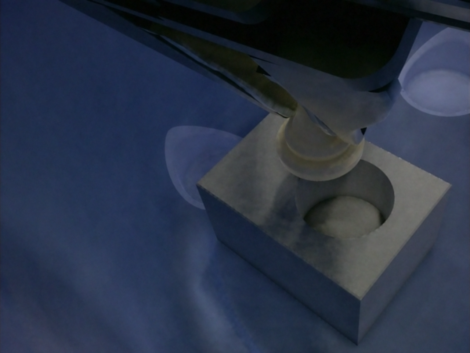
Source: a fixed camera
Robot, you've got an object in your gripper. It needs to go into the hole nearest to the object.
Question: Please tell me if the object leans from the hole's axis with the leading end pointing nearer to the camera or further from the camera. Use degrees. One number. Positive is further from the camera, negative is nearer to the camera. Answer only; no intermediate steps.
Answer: +0.8

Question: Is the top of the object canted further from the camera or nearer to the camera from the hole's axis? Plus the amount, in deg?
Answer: nearer, 0.8°

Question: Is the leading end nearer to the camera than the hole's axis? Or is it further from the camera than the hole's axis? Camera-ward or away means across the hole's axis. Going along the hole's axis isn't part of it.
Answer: further
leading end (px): (319, 146)
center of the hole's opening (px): (343, 195)
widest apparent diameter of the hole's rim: 100 px
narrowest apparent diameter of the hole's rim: 81 px
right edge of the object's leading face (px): (363, 144)
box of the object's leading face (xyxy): [277, 114, 363, 181]
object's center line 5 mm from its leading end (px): (319, 135)
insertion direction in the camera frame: [0.17, 0.58, 0.79]
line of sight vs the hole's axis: 33.7°
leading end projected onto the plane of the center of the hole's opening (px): (321, 177)
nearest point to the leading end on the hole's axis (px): (344, 164)
